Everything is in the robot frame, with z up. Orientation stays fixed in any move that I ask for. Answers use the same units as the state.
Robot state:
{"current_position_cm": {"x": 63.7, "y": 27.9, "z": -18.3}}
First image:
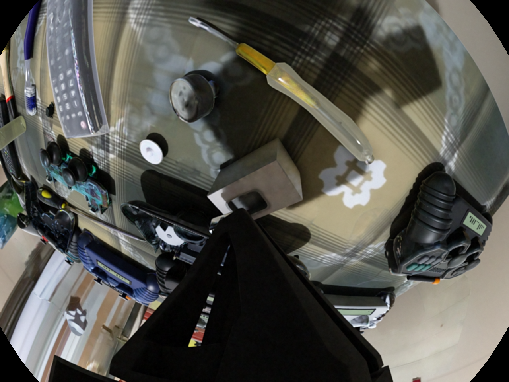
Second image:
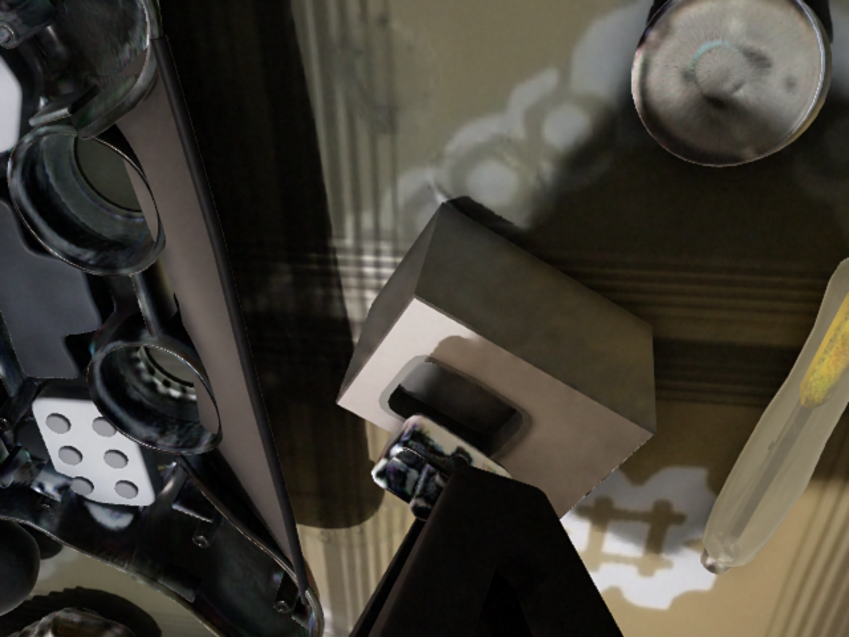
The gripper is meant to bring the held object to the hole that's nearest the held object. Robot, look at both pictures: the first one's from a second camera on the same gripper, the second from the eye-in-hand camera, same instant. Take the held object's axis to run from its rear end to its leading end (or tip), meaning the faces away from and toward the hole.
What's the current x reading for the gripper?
63.7

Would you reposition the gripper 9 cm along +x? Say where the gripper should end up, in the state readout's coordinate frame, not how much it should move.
{"x": 72.7, "y": 27.9, "z": -18.3}

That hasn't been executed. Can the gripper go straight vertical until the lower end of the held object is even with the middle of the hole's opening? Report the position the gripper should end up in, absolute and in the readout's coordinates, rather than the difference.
{"x": 63.7, "y": 27.9, "z": -20.2}
